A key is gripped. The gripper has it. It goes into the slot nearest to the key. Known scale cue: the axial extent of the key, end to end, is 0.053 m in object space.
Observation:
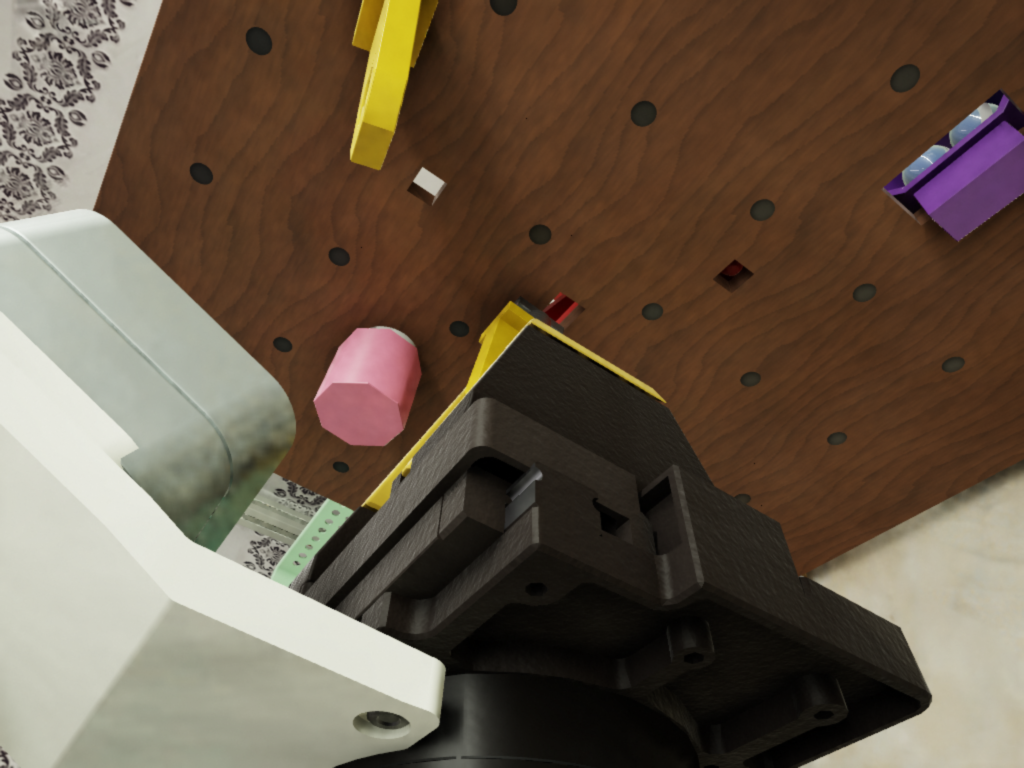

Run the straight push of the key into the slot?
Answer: Not yet. Swing the key's tail end 5° right and 6° to the far side, pivoting on its leading end. Move the key 4.4 mm right and 2.7 mm to the far side. Then push it straight in.

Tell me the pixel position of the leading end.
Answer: [538, 316]

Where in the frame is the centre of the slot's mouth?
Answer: [553, 320]

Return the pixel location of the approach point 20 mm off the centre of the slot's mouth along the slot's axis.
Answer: [551, 364]

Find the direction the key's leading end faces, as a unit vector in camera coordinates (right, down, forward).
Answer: [0.16, -0.57, 0.80]

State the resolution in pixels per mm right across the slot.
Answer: 3.4

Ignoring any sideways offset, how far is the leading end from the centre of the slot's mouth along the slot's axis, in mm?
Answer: 2.2 mm

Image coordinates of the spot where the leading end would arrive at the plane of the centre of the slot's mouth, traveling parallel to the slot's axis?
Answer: [539, 311]
